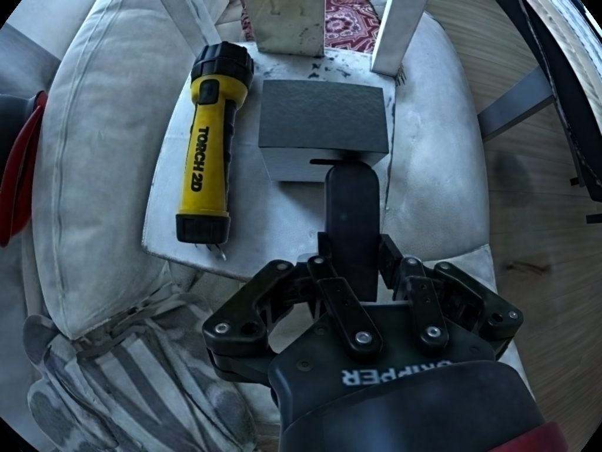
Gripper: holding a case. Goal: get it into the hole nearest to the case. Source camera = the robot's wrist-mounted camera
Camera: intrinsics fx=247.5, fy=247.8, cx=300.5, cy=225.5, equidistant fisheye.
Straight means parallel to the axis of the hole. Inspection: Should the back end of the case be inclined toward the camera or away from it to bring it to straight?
The back end should be inclined 3.1° toward the camera.
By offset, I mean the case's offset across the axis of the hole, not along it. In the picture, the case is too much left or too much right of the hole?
Too much right
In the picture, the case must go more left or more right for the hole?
More left
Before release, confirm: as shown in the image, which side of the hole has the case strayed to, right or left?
Right
